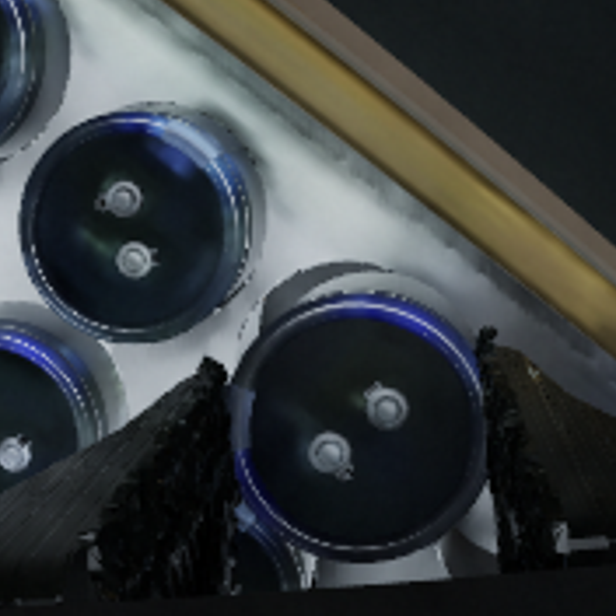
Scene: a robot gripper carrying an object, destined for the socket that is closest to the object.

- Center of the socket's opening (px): (346, 372)
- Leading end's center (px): (373, 381)
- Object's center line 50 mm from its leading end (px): (357, 432)
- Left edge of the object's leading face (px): (264, 381)
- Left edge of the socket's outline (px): (234, 372)
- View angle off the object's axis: 8°
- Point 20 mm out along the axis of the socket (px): (338, 401)
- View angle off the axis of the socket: 14°
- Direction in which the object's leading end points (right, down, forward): [0.01, -0.16, 0.99]
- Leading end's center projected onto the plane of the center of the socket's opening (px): (374, 375)
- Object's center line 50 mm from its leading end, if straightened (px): (359, 468)
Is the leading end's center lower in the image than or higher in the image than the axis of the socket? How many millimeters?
0 mm
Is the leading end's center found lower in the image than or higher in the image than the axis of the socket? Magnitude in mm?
0 mm
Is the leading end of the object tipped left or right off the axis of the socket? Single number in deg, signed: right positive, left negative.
0
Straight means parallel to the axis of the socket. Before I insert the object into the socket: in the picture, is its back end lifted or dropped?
Lifted
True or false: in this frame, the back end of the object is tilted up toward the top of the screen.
True
